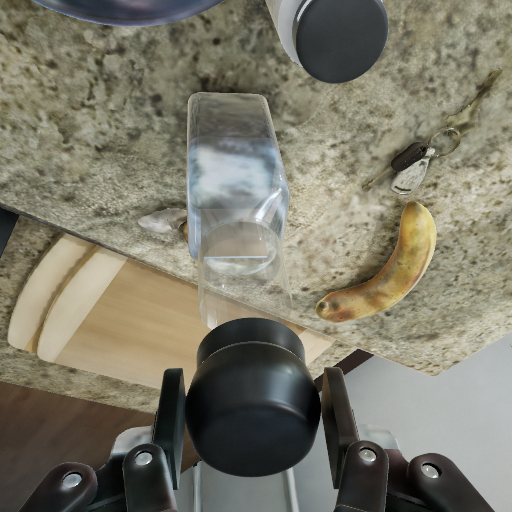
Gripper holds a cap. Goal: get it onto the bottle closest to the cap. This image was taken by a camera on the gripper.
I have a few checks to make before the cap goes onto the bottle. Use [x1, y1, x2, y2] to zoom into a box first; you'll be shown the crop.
[90, 210, 340, 460]
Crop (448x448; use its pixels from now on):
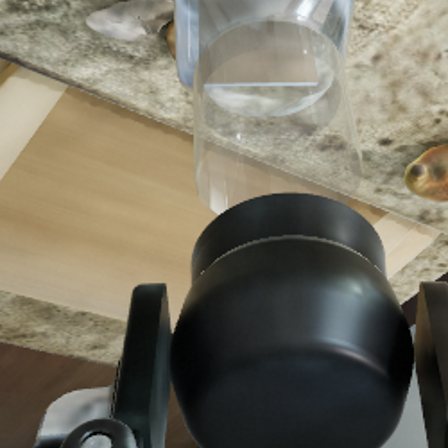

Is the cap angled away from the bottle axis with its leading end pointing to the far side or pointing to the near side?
far side

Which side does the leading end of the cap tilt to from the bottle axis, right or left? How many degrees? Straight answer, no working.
3° right

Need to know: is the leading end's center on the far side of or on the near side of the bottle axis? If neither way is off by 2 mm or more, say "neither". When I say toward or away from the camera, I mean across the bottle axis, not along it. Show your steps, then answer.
Leading end at (288, 266), bottle at (280, 182)
Gap along the axis ≈ 21.9 mm
Pushed straight on, it lands at (281, 195)
Its miss has a component of 12.7 px to the far side
Scale that way ≈ 2.35 px/mm
Offset = 12.7 / 2.35 = 5.4 mm
So: far side

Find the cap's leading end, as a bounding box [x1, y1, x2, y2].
[191, 191, 385, 333]

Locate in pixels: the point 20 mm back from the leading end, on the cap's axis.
(291, 331)

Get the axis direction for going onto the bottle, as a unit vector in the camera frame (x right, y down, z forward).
[-0.10, -0.70, 0.71]

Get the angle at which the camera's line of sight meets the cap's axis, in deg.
45

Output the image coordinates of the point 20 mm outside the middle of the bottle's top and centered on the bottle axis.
(286, 247)

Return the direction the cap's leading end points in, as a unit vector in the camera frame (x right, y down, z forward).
[-0.04, -0.53, 0.85]

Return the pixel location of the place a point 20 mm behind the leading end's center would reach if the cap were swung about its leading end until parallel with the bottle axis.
(296, 342)
